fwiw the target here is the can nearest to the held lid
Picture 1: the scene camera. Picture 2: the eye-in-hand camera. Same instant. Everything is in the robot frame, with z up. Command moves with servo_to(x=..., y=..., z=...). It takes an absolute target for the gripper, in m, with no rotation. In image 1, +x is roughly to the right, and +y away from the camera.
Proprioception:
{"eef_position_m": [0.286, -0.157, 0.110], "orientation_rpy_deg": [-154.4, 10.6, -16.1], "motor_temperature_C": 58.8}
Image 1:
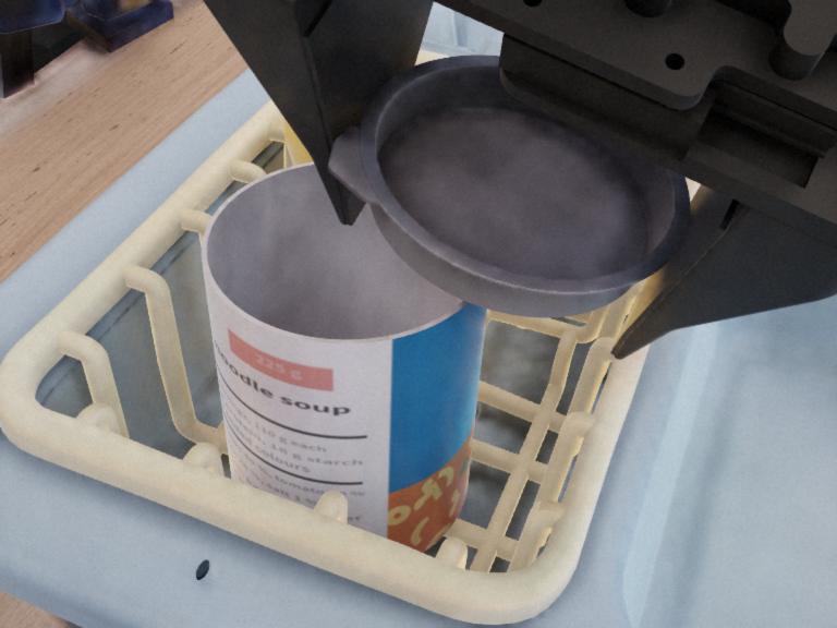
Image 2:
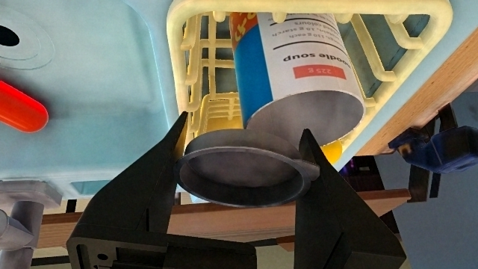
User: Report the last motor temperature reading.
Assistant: 58.8 C

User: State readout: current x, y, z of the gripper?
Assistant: [0.286, -0.157, 0.110]

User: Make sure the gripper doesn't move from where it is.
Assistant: servo_to(x=0.286, y=-0.157, z=0.110)
